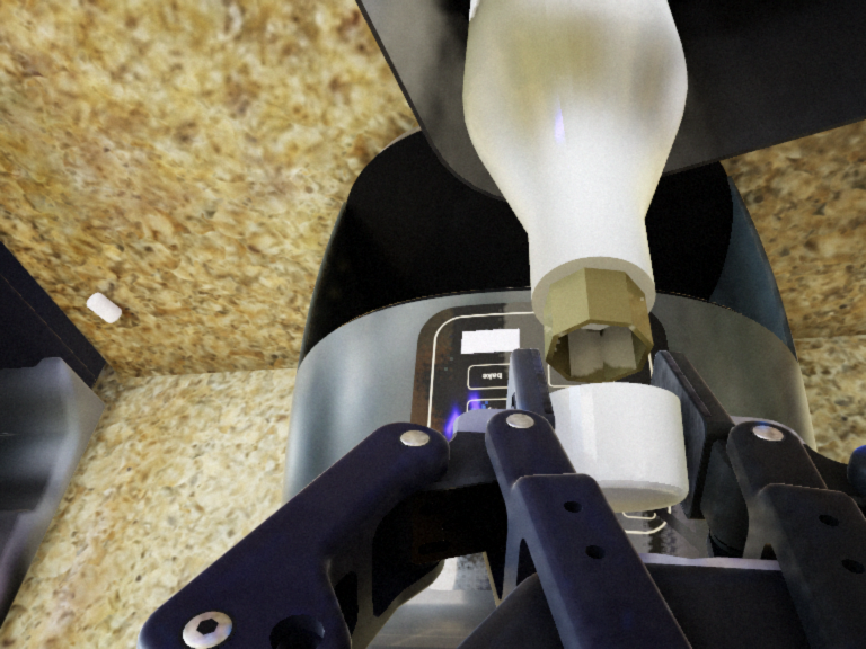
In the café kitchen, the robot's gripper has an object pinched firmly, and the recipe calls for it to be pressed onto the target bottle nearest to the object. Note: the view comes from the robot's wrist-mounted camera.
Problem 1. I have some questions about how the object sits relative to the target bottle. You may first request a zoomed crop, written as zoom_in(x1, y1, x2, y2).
zoom_in(450, 210, 810, 570)
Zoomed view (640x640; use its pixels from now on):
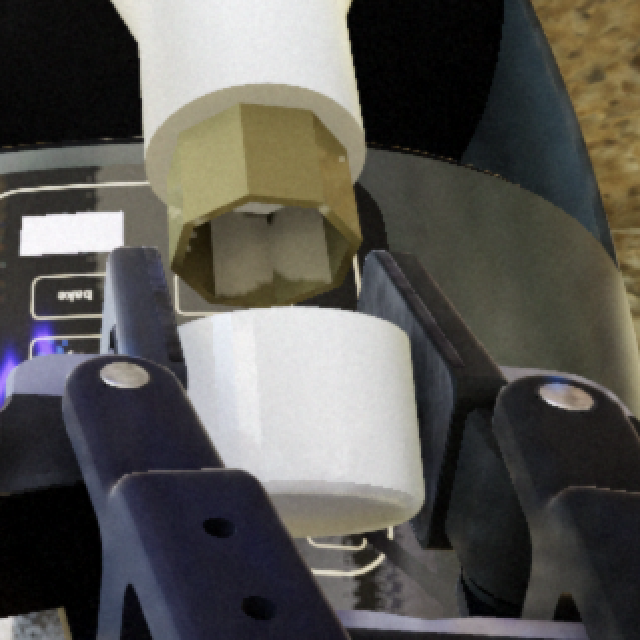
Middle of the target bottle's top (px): (264, 254)
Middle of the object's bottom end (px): (277, 351)
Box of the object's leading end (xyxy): [150, 306, 409, 389]
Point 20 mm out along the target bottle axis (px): (277, 381)
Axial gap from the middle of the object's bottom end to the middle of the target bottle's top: 17.5 mm
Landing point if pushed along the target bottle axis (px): (265, 241)
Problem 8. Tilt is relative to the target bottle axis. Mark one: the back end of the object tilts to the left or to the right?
left
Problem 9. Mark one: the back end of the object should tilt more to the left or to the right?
right
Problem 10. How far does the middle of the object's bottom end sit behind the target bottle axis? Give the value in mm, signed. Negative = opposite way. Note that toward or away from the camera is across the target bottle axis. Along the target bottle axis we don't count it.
-2.7
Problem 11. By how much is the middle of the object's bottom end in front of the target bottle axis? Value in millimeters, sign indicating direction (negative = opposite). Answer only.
2.7
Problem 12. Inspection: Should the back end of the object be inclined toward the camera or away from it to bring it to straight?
The back end should be inclined 15° toward the camera.
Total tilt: 16°
